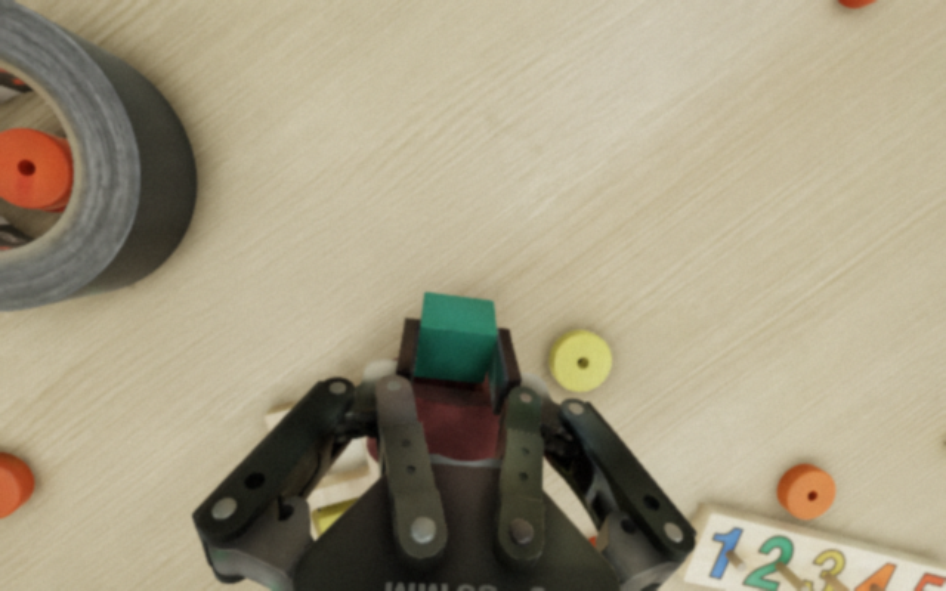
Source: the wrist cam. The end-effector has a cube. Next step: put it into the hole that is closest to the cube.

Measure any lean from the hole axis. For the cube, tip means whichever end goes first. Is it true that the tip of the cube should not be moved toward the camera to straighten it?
No
